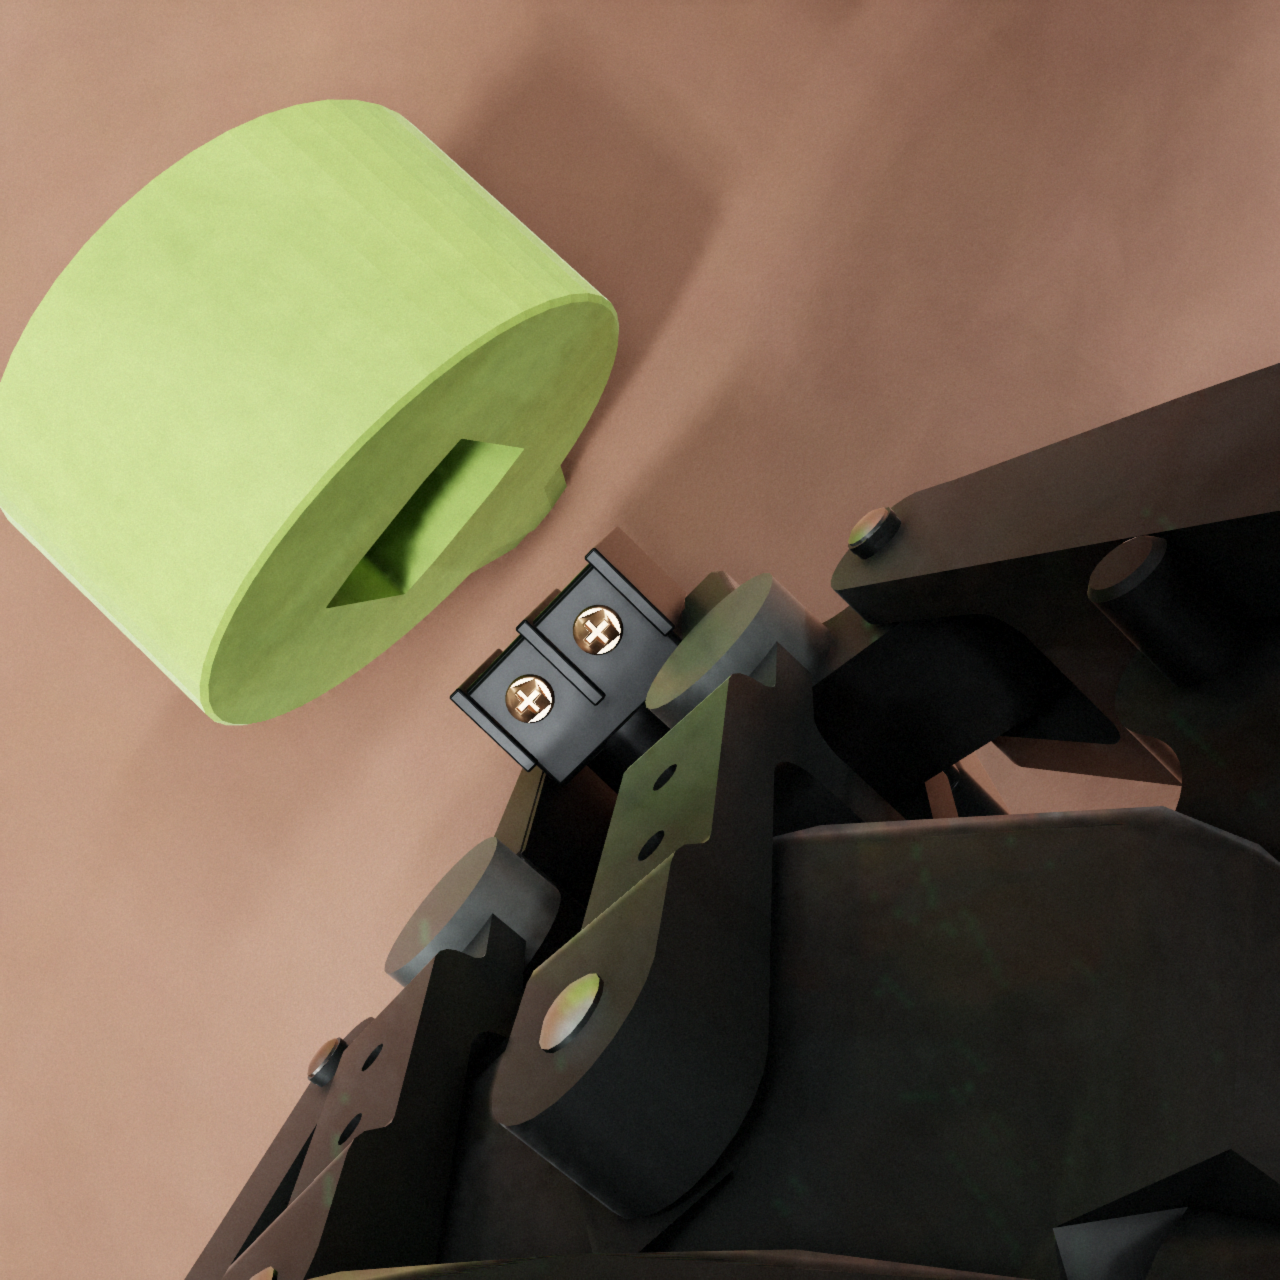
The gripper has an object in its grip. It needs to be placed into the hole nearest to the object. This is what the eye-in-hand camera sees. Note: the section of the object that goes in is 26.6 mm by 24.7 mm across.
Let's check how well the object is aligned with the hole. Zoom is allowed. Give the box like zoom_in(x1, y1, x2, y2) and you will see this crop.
zoom_in(150, 330, 730, 910)
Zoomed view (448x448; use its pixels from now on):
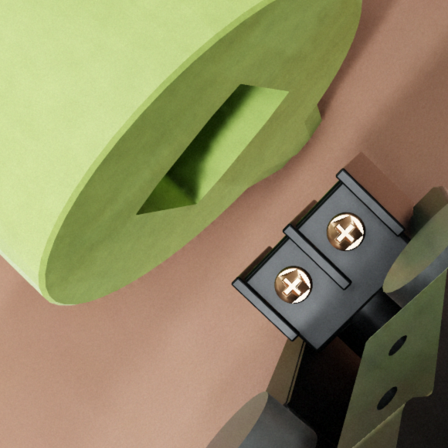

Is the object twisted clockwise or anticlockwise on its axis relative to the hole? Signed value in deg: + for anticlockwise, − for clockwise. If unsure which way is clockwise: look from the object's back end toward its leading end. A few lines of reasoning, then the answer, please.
Across its leading end, its midline runs from (247, 266) to (352, 158)
Matched to the hole, that would run from (247, 266) to (352, 158)
So it's rolled about 0°
Answer: 0

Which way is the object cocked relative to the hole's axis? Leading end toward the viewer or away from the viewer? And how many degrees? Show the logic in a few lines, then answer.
If it were straight, the object would be seen about 80° from end-on
It's seen about 90° from end-on
Its back end leans 90 - 80 = 10° away from the viewer, so its leading end points toward the viewer
Answer: toward, 10°

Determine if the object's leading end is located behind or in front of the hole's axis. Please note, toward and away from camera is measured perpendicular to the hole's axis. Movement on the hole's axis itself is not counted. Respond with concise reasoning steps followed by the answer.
Leading end at (298, 213), hole at (216, 149)
Gap along the axis ≈ 19.5 mm
Pushed straight in, it lands at (217, 136)
Its miss has a component of 8.7 px toward the viewer
Scale that way ≈ 1.66 px/mm
Offset = 8.7 / 1.66 = 5.2 mm
Answer: in front

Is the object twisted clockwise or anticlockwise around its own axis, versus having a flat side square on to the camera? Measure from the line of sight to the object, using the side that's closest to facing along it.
anticlockwise

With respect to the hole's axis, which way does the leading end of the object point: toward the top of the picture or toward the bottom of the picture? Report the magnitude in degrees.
up, 1°
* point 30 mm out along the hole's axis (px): (339, 264)
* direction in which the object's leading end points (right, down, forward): [-0.72, -0.69, -0.08]
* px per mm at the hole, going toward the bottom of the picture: 5.6
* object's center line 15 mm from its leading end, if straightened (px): (363, 273)
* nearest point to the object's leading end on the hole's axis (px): (295, 224)
